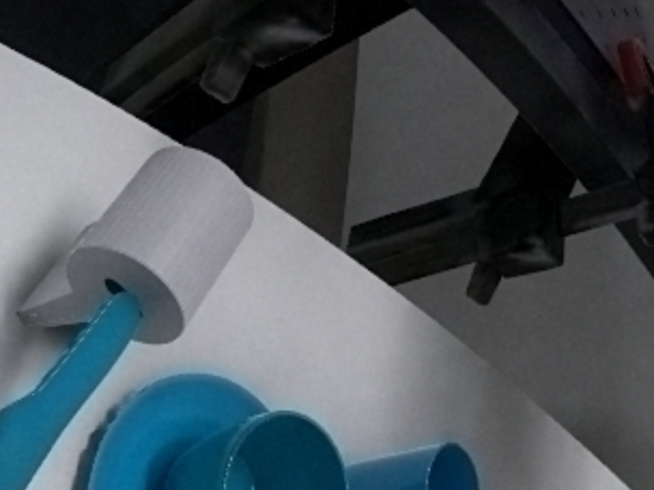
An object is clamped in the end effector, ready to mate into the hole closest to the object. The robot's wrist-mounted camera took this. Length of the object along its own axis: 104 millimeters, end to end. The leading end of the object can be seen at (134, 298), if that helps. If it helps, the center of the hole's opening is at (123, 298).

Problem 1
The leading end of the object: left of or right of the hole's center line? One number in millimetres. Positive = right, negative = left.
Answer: 2.5
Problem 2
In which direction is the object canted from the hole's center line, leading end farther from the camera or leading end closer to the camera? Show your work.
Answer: If it were straight, the object would be seen about 57° from end-on
It's seen about 46° from end-on
Its back end leans 57 - 46 = 11° closer to the camera, so its leading end points farther from the camera
Final answer: farther
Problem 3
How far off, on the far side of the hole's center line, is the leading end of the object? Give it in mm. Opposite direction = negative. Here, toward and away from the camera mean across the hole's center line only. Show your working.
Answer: Leading end at (134, 298), hole at (123, 298)
Gap along the axis ≈ 2.1 mm
Pushed straight in, it lands at (138, 293)
Its miss has a component of 12.8 px closer to the camera
Scale that way ≈ 2.0 px/mm
Offset = 12.8 / 2.0 = 6.4 mm
Final answer: -6.4
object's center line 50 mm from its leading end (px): (36, 427)
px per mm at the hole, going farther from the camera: 1.9
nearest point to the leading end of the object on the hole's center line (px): (119, 303)
